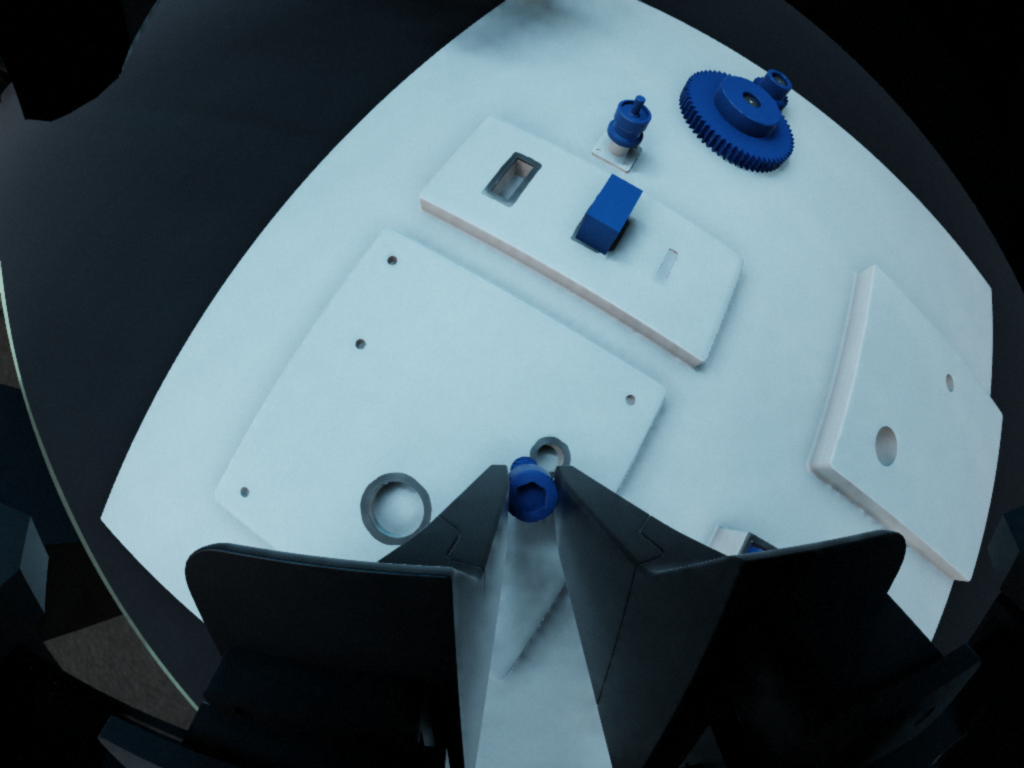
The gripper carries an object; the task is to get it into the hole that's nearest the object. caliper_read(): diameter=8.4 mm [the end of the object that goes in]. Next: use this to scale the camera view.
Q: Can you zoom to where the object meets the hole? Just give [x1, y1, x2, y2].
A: [460, 400, 600, 540]
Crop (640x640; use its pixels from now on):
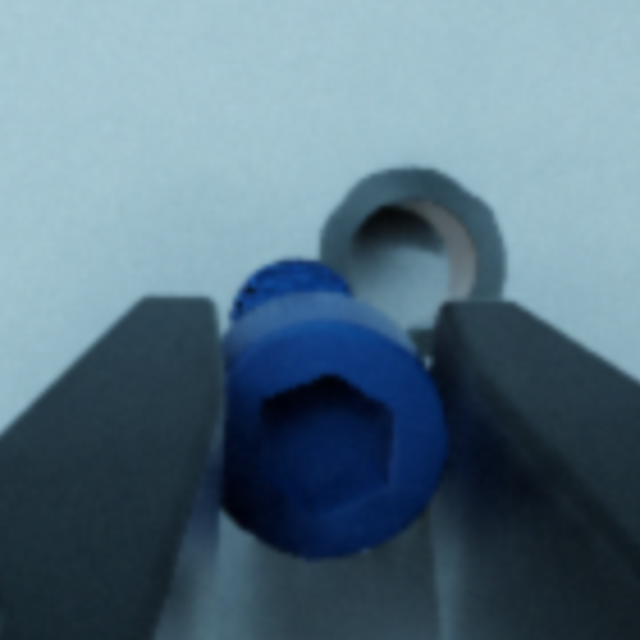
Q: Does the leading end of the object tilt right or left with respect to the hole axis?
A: Right
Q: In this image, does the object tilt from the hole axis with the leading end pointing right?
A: Yes
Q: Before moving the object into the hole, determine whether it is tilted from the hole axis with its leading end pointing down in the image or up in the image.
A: Up
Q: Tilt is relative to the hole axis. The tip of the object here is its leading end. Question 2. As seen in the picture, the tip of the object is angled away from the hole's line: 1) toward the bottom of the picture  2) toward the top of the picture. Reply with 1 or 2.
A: 2
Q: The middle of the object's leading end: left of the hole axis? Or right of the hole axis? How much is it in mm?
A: 8 mm left
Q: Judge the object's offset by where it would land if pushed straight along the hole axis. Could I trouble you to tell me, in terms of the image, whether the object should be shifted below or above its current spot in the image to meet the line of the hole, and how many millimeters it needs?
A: Above, 4 mm
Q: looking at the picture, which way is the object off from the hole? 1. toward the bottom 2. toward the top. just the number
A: 1
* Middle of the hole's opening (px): (412, 264)
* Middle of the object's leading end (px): (294, 319)
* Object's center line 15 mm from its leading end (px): (310, 373)
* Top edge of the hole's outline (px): (412, 197)
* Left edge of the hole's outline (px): (346, 264)
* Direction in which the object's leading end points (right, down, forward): [-0.03, -0.02, 1.00]
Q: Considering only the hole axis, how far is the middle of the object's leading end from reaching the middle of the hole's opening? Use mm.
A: Can't tell exactly from nearly end-on: probably 0 to 15 mm. A side view would help.
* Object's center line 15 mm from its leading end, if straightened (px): (324, 318)
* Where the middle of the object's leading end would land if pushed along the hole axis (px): (289, 319)
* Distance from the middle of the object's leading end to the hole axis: 9 mm
